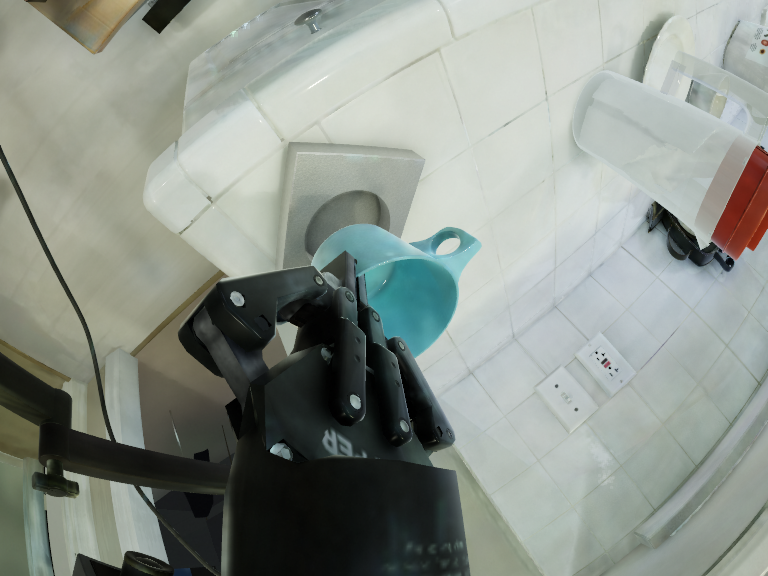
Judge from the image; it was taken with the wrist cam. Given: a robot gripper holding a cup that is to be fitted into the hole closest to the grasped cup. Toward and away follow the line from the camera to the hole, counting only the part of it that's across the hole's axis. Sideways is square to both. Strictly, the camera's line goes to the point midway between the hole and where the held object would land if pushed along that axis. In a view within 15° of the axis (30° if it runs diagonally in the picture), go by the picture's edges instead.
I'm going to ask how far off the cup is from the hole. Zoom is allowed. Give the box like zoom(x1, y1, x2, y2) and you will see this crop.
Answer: zoom(250, 120, 480, 350)
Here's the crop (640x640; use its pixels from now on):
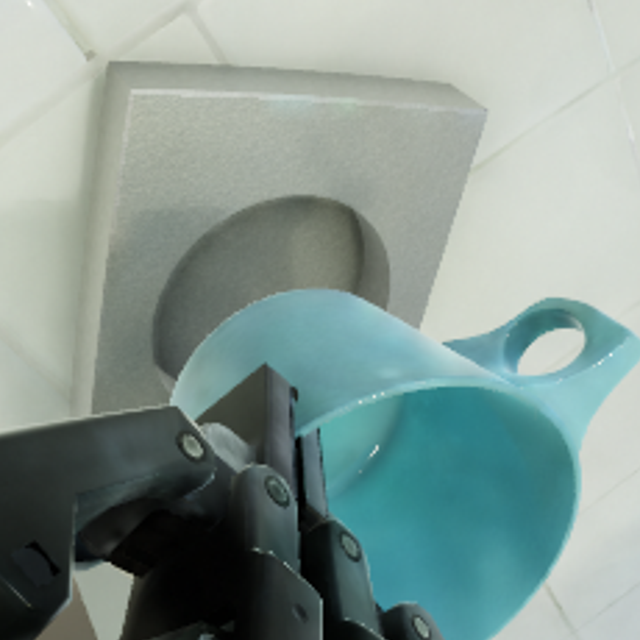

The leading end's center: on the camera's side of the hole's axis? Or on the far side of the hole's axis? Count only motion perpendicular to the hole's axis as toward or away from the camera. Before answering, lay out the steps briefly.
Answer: Leading end at (289, 402), hole at (277, 317)
Gap along the axis ≈ 37.4 mm
Pushed straight in, it lands at (237, 325)
Its miss has a component of 16.0 px towards the camera
Scale that way ≈ 2.6 px/mm
Offset = 16.0 / 2.6 = 6.2 mm
Answer: Camera's side

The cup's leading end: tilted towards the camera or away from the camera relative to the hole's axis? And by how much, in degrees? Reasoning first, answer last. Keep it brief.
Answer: Leading end at (289, 402)
50 mm back along its center line: (369, 522)
If it were straight, that would be at (377, 531)
The difference has a component of 10.9 px towards the camera
At about 2.56 px/mm, that's 10.9 / 2.56 = 4.3 mm
Its tail end leans asin(4.3 / 50) = 5° that way, so its leading end points away from the camera
Answer: 5 degrees away

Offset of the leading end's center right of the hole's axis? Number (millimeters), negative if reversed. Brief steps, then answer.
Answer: Leading end at (289, 402), hole at (277, 317)
Gap along the axis ≈ 37.4 mm
Pushed straight in, it lands at (237, 325)
Its miss has a component of 37.6 px left
Scale that way ≈ 3.45 px/mm
Offset = 37.6 / 3.45 = 10.9 mm
Answer: -10.9
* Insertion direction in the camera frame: [-0.46, -0.63, 0.62]
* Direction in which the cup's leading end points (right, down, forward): [-0.43, -0.59, 0.69]
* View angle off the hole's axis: 41 degrees
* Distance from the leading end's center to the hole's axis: 12.5 mm
